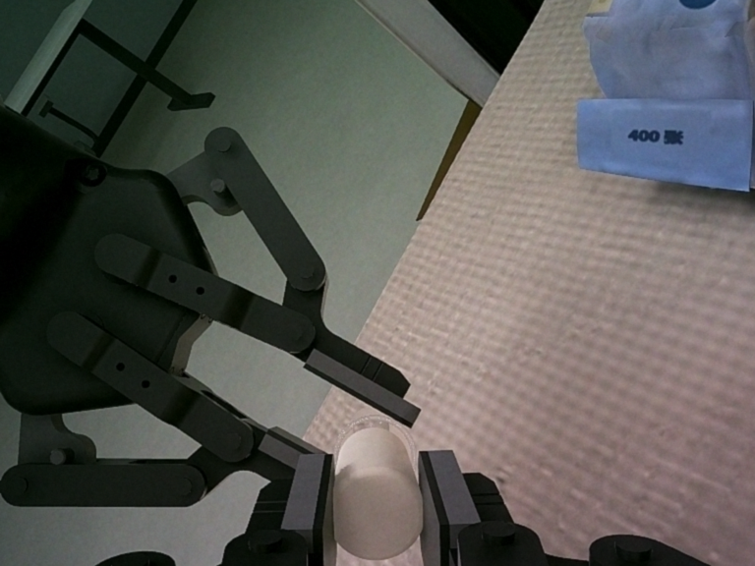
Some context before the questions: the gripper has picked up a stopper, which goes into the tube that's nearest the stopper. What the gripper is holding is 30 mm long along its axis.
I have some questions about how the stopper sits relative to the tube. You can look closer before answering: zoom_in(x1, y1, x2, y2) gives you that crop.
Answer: zoom_in(310, 390, 480, 560)
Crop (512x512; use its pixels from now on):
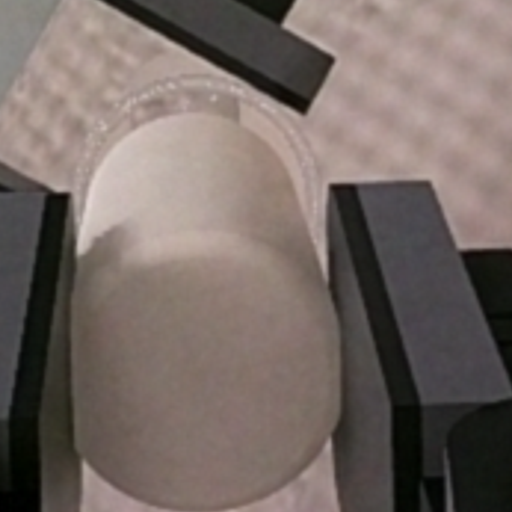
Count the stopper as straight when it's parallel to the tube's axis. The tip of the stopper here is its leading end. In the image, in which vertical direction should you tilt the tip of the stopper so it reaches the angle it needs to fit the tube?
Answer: Down
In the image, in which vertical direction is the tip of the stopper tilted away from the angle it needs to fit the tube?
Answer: Up
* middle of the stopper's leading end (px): [191, 210]
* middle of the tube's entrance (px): [196, 204]
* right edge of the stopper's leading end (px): [297, 209]
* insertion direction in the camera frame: [-0.01, 0.15, 0.99]
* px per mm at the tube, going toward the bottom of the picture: 12.8
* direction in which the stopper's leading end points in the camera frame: [-0.02, -0.14, 0.99]
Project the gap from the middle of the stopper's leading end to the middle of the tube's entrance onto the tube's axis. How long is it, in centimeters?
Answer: Hard to tell when looking along the axis: about 0.2 to 2.2 cm. A side view would settle it.
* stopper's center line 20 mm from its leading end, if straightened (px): [193, 232]
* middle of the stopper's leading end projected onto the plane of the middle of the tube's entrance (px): [191, 204]
